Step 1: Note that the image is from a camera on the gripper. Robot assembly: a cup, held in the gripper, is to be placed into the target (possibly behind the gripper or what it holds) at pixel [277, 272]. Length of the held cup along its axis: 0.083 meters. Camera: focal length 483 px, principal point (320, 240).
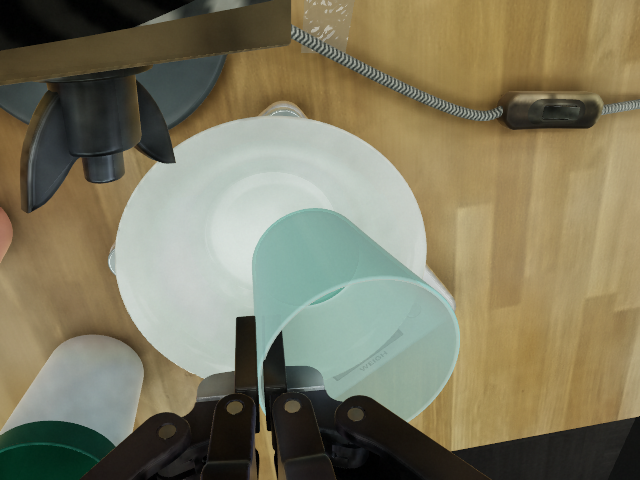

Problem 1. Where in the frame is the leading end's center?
(308, 259)
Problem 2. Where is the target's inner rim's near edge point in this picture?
(250, 124)
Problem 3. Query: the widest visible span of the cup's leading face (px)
113
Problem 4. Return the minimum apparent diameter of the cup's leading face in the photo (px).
95
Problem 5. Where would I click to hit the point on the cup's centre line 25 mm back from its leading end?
(321, 285)
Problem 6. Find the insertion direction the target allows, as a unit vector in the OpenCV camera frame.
[-0.13, -0.43, 0.89]
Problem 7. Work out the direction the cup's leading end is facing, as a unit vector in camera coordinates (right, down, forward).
[-0.27, -0.44, 0.86]
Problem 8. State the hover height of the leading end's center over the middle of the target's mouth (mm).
4.5
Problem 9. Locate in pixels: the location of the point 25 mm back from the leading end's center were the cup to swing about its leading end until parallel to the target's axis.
(313, 284)
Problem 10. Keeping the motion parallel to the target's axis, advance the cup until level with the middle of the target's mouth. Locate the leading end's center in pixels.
(307, 255)
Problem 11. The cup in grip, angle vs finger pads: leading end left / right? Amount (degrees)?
7.4° left
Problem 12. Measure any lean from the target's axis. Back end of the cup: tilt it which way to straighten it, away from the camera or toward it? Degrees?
Toward the camera, 2.2°
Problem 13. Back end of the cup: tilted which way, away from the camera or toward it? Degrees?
Away from the camera, 2.2°
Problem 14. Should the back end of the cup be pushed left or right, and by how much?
Left, 7.8°
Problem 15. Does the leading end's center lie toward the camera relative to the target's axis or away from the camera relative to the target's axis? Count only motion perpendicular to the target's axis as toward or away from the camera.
toward
